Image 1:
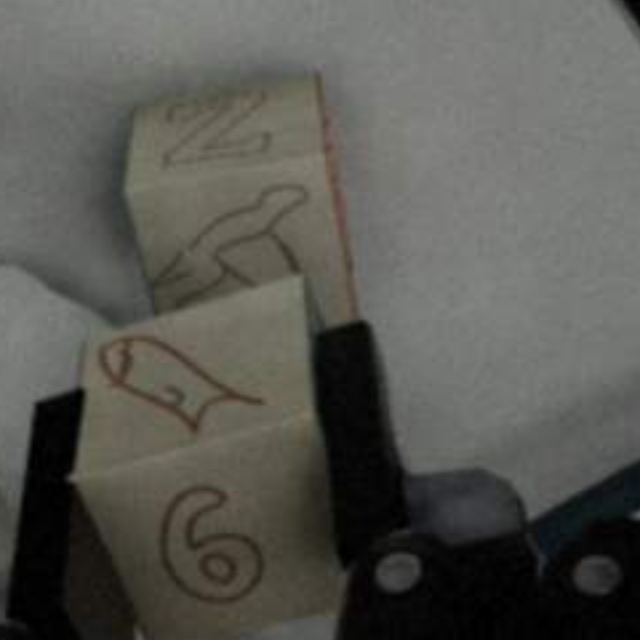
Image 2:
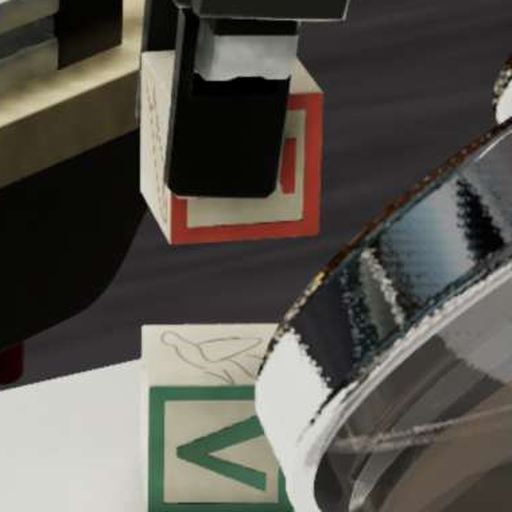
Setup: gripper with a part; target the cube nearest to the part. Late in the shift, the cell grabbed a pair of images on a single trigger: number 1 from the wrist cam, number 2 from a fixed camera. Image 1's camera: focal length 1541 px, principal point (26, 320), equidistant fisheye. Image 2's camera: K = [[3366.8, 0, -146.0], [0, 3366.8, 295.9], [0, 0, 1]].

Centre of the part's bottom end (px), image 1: (230, 393)
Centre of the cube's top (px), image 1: (243, 259)
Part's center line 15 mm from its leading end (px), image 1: (230, 465)
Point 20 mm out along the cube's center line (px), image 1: (243, 335)
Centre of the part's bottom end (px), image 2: (227, 212)
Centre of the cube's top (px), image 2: (217, 353)
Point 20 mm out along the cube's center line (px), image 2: (219, 262)
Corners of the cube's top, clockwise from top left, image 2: (140, 323), (285, 322), (298, 384), (147, 386)
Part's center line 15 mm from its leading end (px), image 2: (229, 141)
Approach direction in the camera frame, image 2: [0.03, 0.92, 0.39]
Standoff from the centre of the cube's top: 31.4 mm
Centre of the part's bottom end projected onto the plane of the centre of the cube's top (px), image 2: (224, 357)
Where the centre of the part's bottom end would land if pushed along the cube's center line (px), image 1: (232, 268)

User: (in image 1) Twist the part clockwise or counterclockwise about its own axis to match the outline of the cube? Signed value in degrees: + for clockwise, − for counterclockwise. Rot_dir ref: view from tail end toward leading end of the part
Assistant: +9

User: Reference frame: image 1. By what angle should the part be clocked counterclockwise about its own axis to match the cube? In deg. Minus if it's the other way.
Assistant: -9

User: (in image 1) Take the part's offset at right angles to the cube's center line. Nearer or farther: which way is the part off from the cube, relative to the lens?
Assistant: Farther

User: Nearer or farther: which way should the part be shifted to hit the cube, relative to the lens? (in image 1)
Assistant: Nearer

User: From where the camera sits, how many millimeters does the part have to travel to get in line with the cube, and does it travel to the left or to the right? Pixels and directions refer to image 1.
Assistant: 1.6 mm, to the right

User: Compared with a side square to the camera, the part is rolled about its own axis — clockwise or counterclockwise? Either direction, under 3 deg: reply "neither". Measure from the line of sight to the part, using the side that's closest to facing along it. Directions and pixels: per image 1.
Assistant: Counterclockwise

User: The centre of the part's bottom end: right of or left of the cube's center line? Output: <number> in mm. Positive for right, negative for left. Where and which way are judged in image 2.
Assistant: +1.4

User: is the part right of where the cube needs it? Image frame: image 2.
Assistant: yes
